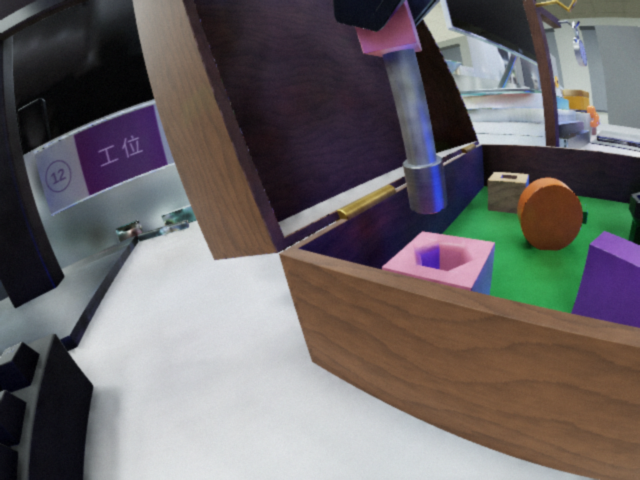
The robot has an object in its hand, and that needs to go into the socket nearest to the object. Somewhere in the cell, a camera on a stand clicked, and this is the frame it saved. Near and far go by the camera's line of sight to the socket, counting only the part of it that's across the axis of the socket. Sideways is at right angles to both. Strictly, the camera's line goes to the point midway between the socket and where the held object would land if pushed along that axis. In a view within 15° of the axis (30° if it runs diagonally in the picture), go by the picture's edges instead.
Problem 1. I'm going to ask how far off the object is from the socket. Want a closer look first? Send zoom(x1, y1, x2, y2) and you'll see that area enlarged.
zoom(290, 60, 590, 360)
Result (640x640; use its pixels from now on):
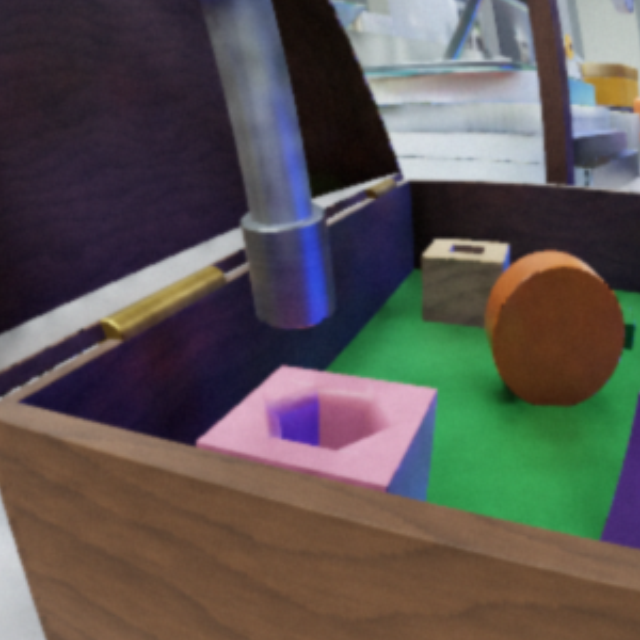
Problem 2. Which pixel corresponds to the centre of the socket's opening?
(326, 413)
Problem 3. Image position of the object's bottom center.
(296, 309)
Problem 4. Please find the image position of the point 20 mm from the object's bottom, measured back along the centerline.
(274, 169)
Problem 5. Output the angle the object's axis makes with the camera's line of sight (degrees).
63
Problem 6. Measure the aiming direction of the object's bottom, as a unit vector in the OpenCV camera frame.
[0.29, 0.83, 0.48]
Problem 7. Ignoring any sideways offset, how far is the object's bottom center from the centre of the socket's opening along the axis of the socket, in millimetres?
12.1 mm
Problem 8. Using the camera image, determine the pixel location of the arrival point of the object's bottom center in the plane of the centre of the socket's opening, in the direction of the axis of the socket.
(300, 389)
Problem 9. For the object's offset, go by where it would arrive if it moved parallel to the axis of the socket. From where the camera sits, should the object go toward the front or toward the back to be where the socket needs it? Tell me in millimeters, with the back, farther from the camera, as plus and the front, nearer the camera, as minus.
-7.9 mm
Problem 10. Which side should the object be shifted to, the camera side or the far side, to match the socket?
The camera side, 7.9 mm.
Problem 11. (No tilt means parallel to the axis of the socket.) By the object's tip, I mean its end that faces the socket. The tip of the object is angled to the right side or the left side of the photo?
It is angled to the right side.
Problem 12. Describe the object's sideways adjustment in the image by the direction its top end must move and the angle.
Right, 3°
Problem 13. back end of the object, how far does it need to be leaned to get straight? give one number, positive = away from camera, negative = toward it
+9°
